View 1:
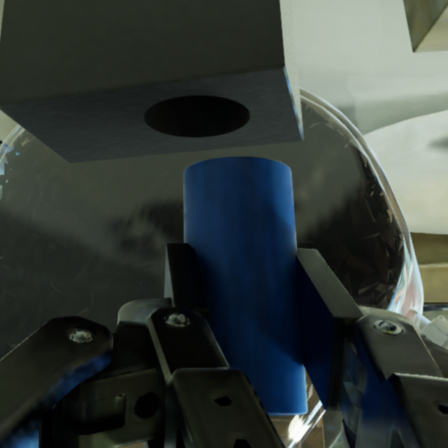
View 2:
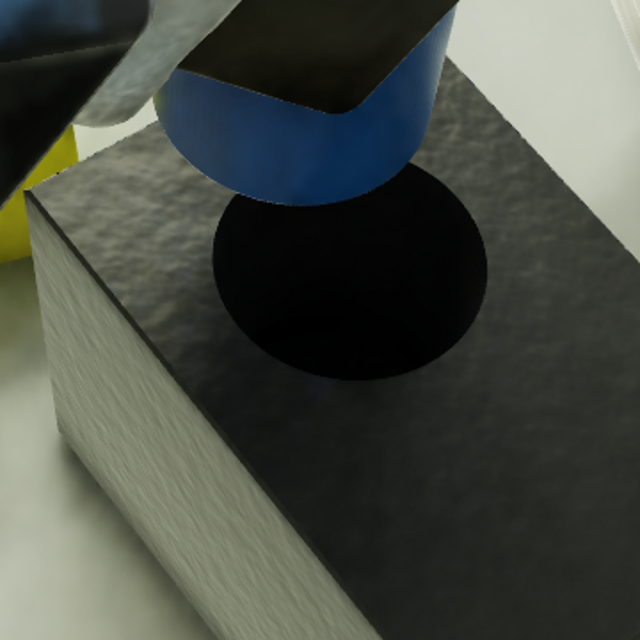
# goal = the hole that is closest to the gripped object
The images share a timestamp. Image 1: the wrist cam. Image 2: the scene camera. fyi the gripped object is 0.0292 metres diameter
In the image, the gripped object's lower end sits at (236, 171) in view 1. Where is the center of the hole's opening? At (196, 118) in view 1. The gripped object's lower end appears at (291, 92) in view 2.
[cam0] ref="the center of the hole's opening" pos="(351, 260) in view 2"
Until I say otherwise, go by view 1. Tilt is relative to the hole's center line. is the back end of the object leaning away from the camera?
yes
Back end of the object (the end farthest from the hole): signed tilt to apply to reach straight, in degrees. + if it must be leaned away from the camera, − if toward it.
-2.0°
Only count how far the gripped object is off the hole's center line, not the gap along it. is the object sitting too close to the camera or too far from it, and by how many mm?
too close to the camera, 3.3 mm
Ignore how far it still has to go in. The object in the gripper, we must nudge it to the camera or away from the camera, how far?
Away from the camera, 3.3 mm.
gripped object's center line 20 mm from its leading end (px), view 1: (239, 245)
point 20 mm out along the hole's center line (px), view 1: (198, 183)
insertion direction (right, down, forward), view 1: [0.03, -0.92, 0.39]
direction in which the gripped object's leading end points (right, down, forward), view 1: [0.03, -0.93, 0.36]
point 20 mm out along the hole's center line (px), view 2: (367, 147)
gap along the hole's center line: 17.9 mm
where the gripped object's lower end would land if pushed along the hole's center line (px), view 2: (283, 196)
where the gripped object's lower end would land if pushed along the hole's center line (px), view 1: (233, 112)
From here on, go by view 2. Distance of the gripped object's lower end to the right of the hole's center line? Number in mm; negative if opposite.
-8.3
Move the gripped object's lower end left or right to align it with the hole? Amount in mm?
8.3 mm right
